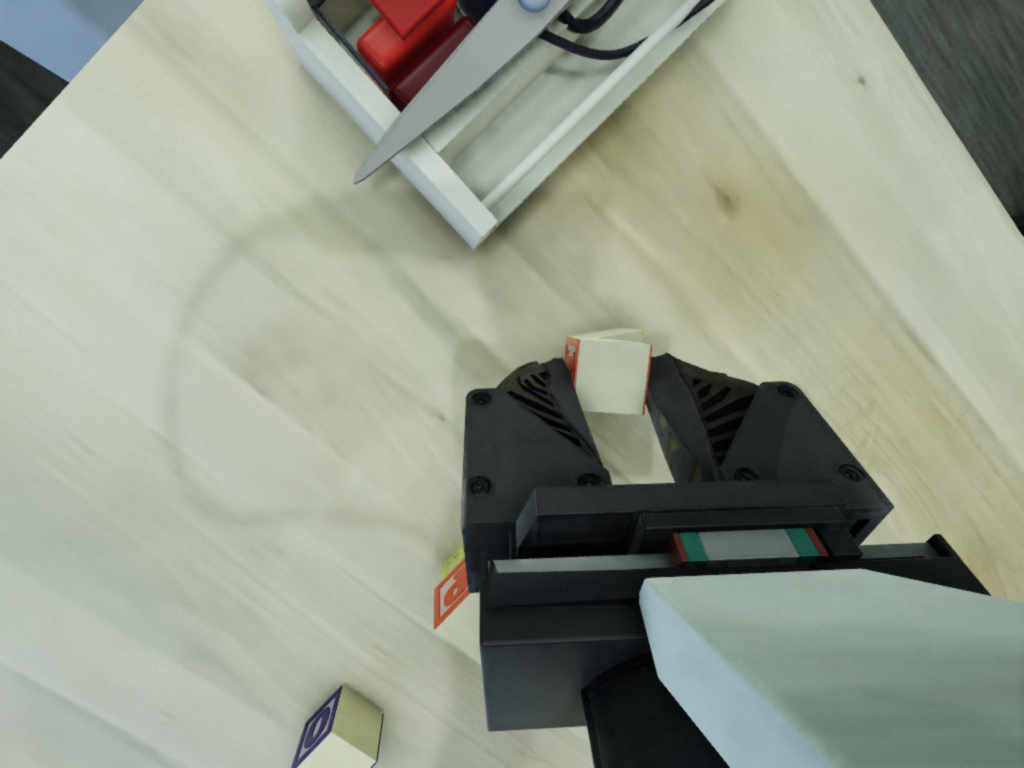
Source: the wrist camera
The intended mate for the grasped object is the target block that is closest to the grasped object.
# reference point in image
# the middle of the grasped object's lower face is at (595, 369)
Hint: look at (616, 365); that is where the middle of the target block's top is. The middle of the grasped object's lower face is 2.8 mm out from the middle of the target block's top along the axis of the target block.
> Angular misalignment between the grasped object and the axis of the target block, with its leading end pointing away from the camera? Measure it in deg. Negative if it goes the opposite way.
6.0
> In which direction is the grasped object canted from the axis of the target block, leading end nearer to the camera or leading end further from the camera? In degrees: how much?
Further, 6.0°
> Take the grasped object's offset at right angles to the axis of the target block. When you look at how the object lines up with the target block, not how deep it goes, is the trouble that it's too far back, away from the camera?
No
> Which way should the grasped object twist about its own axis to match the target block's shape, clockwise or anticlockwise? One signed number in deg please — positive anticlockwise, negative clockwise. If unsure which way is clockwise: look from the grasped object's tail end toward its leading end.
13.1
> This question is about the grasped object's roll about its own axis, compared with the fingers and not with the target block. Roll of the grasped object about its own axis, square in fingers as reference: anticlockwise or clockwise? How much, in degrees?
Clockwise, 5.4°
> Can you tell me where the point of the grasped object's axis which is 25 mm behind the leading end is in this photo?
(609, 376)
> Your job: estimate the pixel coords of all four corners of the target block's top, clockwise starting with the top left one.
(582, 339), (644, 329), (650, 389), (589, 400)
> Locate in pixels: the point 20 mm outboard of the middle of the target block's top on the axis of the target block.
(634, 370)
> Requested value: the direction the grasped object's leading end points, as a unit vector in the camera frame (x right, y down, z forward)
[-0.05, -0.14, 0.99]
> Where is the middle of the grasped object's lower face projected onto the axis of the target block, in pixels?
(619, 366)
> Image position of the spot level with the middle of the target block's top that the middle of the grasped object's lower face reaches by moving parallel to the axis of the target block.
(593, 368)
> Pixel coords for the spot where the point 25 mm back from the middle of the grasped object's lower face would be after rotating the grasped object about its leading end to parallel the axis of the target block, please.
(615, 377)
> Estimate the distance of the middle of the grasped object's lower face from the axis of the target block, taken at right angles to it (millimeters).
11.6 mm
